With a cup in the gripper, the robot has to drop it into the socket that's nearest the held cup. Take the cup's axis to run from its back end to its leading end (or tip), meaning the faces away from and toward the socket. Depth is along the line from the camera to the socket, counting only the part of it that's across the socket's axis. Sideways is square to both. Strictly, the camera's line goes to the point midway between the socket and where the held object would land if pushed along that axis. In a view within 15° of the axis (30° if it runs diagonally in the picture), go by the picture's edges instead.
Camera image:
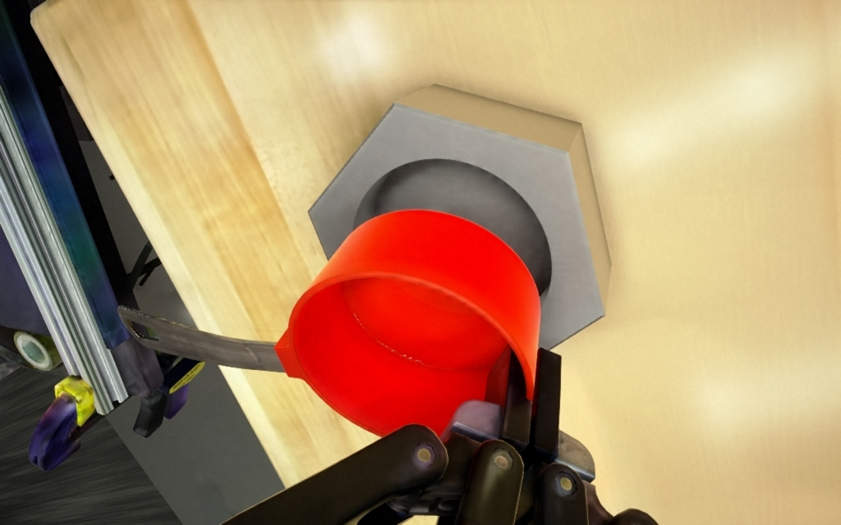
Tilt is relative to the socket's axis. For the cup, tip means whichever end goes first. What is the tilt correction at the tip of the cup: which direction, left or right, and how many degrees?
Right, 9°
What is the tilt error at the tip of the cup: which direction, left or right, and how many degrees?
Left, 9°
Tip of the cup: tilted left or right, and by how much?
Left by 9°
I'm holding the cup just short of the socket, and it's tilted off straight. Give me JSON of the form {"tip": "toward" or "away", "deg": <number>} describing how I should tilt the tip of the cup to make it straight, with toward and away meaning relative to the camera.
{"tip": "away", "deg": 7}
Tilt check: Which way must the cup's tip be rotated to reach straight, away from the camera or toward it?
The tip must be rotated 7° away from the camera.
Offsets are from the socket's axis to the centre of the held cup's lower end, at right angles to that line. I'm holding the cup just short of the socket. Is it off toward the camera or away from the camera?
It's off away from the camera.
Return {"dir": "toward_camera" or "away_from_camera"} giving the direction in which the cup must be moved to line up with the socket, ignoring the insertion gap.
{"dir": "toward_camera"}
